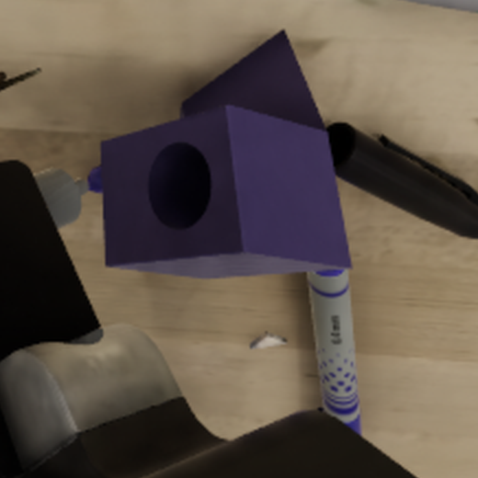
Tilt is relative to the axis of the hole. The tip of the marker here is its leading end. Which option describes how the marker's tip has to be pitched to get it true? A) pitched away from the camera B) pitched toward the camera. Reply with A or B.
B
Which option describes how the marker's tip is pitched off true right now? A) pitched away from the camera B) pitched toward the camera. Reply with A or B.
A
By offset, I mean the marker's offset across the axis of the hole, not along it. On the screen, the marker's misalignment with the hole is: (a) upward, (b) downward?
(b) downward
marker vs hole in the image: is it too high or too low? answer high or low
low
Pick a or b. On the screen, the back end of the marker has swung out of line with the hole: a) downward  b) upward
a
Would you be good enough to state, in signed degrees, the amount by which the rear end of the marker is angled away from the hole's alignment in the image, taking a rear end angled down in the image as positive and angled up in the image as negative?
+22.5°
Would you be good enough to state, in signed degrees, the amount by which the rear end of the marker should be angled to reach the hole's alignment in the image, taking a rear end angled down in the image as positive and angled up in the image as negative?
-22.5°
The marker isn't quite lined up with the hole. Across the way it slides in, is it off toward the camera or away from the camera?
away
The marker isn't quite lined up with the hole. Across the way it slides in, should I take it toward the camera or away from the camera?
toward
